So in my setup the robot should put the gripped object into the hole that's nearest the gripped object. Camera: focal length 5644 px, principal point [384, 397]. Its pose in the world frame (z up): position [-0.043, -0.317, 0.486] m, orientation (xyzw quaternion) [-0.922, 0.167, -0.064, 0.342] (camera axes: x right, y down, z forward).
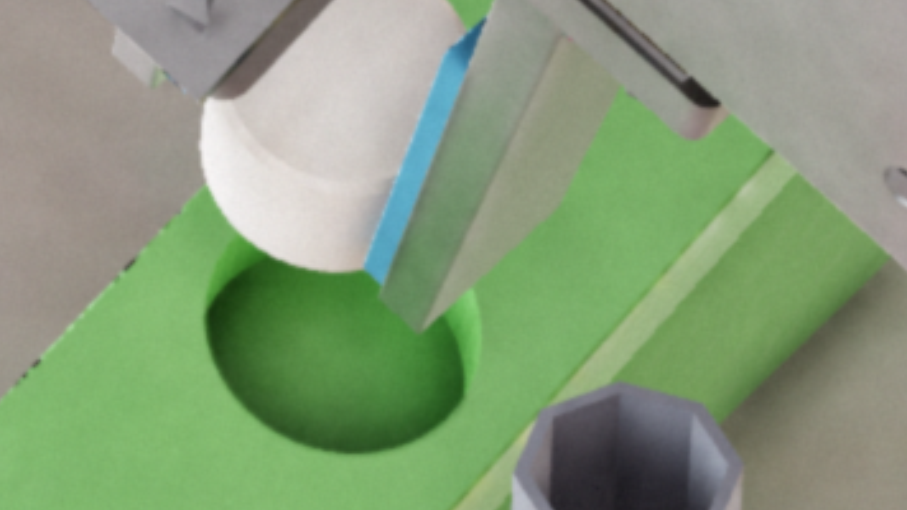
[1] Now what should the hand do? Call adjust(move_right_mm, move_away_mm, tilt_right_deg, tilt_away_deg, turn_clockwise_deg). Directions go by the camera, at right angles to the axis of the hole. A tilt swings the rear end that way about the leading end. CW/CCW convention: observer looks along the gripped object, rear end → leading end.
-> adjust(6.4, -4.3, 1, 4, 0)

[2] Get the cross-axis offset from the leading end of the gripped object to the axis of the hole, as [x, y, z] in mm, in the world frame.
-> [3.0, -6.7, -2.3]

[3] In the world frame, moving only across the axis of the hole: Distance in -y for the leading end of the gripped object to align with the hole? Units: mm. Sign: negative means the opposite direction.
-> 6.7

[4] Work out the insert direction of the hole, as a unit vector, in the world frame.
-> [0.00, 0.33, -0.94]

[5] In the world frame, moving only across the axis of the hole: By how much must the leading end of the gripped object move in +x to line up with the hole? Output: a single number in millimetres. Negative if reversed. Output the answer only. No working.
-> 3.0

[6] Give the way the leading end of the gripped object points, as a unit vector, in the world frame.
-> [0.06, 0.38, -0.92]
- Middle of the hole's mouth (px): [343, 324]
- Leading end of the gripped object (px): [329, 151]
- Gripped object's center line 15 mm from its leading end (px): [339, 98]
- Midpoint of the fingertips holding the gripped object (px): [338, 124]
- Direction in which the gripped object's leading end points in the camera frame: [-0.08, 0.32, 0.94]
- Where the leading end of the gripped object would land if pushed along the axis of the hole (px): [296, 274]
